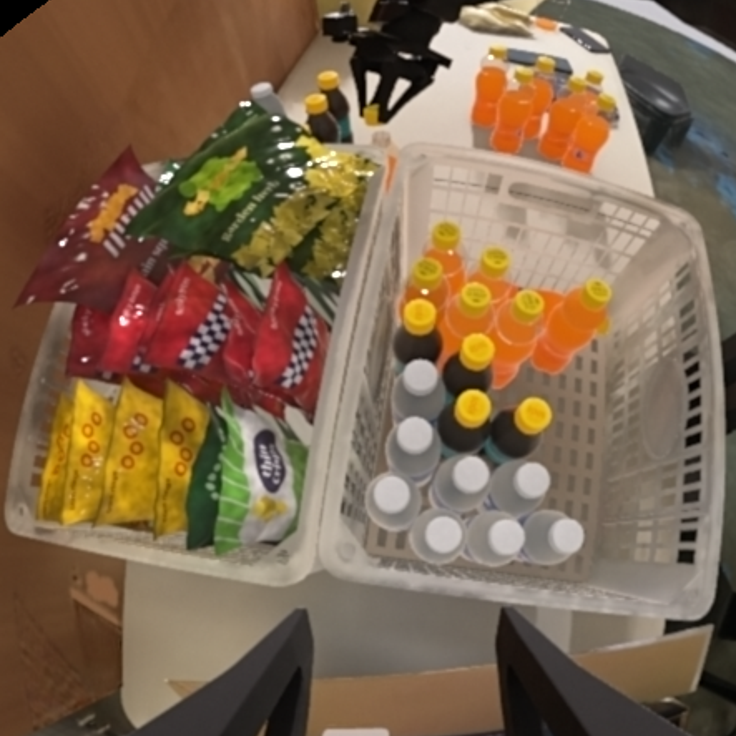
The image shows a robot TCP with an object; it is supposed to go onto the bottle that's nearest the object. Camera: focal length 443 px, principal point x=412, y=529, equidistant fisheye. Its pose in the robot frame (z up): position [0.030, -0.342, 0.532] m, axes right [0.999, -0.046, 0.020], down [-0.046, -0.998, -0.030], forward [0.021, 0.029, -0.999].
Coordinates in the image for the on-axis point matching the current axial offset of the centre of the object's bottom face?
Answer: x=380, y=120
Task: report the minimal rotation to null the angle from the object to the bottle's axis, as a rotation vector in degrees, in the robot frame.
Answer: [12, 2, 0]
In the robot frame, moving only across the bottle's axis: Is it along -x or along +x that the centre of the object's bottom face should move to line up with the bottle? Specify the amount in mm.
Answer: 3.5 mm +x
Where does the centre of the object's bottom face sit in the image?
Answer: x=377, y=122
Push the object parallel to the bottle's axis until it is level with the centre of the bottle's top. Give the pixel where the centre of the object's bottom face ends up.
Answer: x=378, y=137
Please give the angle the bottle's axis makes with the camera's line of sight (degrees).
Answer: 53
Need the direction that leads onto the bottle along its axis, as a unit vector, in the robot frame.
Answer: [0.00, 0.00, -1.00]
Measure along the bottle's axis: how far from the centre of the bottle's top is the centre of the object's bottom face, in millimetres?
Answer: Hard to tell from this far: probably 15 to 76 mm. A closer look would help.
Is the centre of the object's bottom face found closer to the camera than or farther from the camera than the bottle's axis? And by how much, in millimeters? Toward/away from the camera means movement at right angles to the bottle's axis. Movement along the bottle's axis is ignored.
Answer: Can't tell exactly from this view: probably between 14.0 mm closer and 1.0 mm farther. A closer look or another angle would help.
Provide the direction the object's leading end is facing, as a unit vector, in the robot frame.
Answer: [0.03, -0.21, -0.98]
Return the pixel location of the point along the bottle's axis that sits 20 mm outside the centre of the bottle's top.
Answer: x=380, y=123
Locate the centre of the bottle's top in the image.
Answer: x=381, y=135
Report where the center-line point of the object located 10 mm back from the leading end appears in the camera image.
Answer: x=376, y=115
